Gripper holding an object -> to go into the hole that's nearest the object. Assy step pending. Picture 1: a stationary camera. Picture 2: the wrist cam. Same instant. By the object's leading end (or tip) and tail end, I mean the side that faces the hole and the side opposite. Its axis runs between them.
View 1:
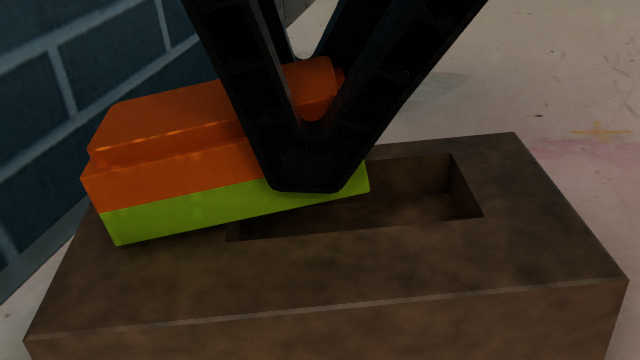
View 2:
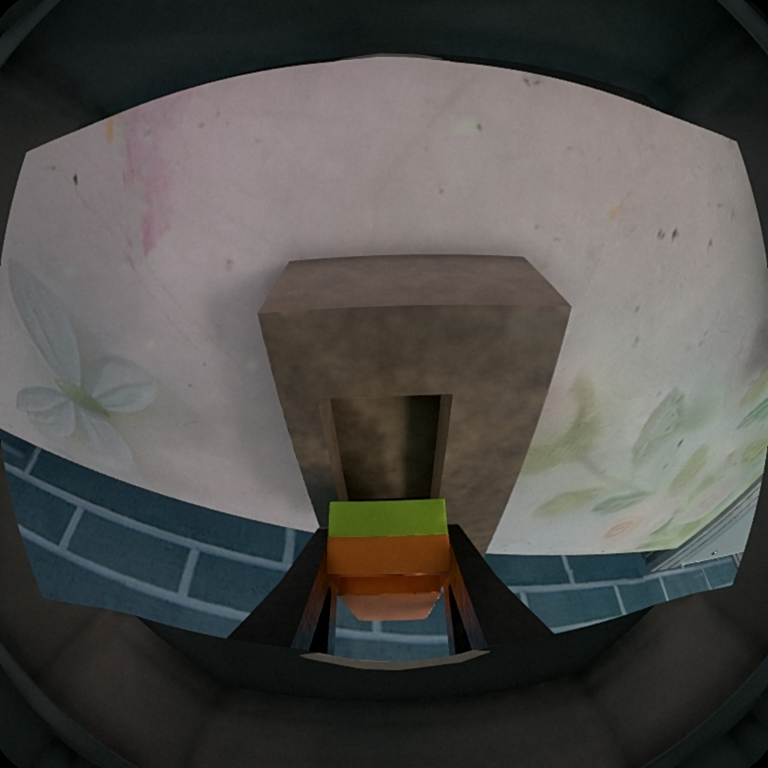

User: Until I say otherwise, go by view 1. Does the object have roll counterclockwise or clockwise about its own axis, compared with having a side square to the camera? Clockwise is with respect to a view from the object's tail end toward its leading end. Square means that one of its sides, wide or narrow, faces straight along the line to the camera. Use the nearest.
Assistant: clockwise

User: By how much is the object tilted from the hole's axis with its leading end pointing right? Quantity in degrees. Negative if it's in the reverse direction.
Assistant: 8

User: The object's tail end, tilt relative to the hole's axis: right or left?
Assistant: left

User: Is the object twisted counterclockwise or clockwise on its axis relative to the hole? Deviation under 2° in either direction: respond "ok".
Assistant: ok
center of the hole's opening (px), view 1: (348, 193)
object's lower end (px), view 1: (244, 184)
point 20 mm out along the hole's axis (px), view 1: (345, 127)
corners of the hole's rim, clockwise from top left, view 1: (233, 173), (450, 152), (485, 217), (224, 242)
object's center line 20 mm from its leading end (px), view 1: (220, 117)
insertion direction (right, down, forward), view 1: [0.07, 0.84, 0.55]
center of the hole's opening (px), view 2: (388, 479)
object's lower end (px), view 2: (389, 539)
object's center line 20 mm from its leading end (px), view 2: (390, 596)
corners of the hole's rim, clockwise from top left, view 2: (317, 398), (453, 393), (434, 529), (346, 531)
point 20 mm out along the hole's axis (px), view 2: (389, 541)
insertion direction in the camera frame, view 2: [-0.01, -0.63, 0.78]
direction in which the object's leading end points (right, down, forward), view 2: [-0.01, -0.73, 0.69]
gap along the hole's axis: 5.7 mm
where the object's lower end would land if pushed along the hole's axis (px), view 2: (389, 524)
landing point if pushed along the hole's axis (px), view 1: (247, 202)

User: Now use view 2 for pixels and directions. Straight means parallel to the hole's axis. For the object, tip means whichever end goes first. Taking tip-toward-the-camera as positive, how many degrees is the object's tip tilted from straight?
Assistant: 8 degrees
